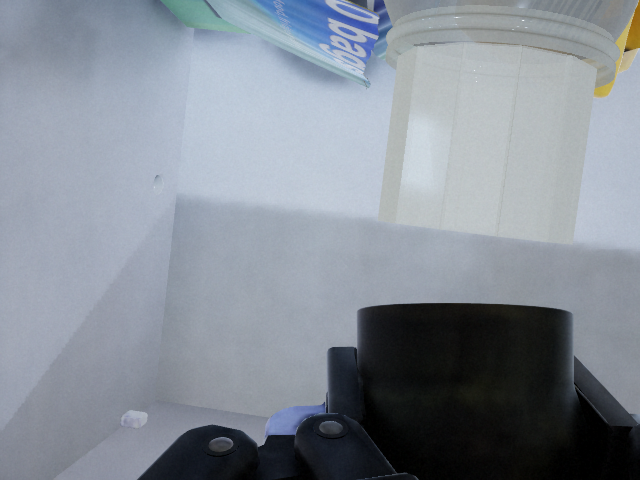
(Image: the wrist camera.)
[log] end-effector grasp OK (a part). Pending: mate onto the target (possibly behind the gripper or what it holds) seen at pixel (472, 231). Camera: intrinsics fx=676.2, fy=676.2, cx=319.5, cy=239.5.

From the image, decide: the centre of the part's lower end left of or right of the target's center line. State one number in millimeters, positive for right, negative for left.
0.0
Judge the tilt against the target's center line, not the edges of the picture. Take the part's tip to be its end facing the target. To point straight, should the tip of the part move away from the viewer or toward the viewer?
toward
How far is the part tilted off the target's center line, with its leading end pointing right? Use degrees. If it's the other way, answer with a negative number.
-8
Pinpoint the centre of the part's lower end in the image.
(462, 311)
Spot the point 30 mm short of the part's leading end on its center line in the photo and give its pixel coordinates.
(464, 452)
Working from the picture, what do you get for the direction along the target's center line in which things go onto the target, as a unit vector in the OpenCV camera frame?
[0.12, -0.99, -0.06]
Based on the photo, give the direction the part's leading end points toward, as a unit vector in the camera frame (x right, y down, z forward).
[0.02, -0.98, 0.18]
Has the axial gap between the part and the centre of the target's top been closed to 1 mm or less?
no
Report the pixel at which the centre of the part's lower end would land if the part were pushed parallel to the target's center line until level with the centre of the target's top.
(472, 231)
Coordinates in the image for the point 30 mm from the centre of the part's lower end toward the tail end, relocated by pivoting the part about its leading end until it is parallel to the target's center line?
(444, 443)
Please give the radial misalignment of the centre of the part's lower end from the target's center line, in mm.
1.8 mm
